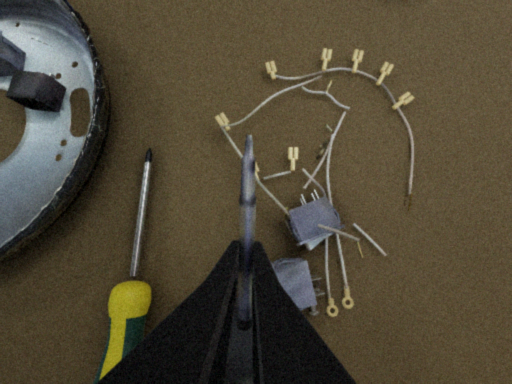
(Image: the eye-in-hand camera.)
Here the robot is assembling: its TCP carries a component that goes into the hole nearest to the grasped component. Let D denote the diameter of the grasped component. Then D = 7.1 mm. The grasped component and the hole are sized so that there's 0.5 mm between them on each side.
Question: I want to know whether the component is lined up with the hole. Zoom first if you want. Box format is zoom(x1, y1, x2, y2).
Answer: zoom(190, 260, 290, 360)
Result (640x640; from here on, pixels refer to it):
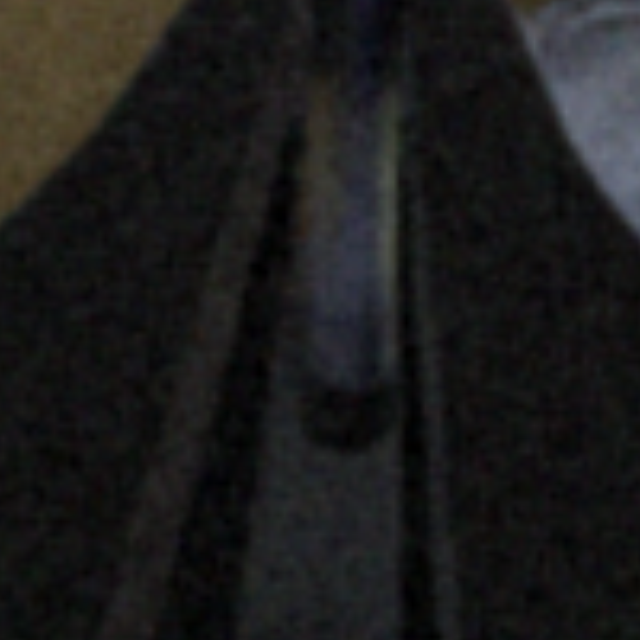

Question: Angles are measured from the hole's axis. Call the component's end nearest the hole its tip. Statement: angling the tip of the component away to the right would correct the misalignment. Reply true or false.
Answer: true

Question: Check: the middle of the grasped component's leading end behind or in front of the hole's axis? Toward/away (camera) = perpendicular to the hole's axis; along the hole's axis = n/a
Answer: behind

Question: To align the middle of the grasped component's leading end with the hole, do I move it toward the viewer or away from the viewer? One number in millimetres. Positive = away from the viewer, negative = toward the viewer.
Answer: -2.6

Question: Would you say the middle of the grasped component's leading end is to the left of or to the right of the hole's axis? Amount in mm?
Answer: 0.8 mm right

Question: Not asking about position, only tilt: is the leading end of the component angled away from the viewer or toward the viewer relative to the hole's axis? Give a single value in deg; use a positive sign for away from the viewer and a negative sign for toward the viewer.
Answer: 2
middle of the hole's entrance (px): x=348, y=405
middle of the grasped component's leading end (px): x=352, y=357
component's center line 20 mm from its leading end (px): x=356, y=175
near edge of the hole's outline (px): x=354, y=452
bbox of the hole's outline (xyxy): [297, 360, 398, 452]
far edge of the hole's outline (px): x=343, y=360
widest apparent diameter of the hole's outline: 104 px
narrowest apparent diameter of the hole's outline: 89 px
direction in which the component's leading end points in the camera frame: [-0.03, 0.91, 0.41]
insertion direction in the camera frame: [0.07, 0.92, 0.39]
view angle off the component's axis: 38°
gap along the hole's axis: 2.0 mm
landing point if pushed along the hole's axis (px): x=354, y=375
